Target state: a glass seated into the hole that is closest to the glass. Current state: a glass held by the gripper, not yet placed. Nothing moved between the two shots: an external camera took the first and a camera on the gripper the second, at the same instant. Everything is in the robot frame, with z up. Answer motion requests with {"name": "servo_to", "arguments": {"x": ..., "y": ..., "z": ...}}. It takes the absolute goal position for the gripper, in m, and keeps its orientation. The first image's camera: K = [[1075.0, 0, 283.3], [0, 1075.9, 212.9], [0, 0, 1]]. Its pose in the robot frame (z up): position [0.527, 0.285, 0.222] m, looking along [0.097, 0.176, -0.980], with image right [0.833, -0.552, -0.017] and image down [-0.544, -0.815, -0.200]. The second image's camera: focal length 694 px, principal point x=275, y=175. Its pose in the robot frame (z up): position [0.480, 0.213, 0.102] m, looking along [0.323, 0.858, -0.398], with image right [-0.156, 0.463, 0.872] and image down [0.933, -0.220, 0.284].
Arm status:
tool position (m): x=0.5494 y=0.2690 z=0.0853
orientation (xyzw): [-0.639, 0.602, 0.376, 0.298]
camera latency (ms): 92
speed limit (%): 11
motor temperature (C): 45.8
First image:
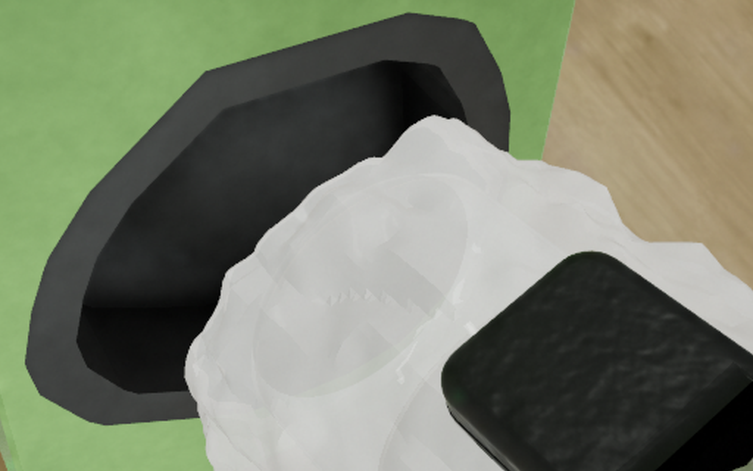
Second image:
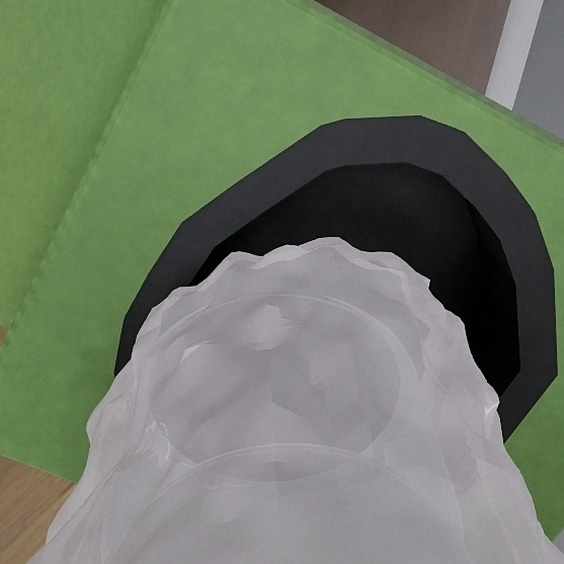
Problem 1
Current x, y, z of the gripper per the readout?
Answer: x=0.5494 y=0.2690 z=0.0853

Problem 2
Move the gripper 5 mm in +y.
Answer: {"name": "servo_to", "arguments": {"x": 0.5494, "y": 0.2740, "z": 0.0853}}

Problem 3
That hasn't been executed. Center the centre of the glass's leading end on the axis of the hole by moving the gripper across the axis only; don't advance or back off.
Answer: {"name": "servo_to", "arguments": {"x": 0.5447, "y": 0.2735, "z": 0.0929}}
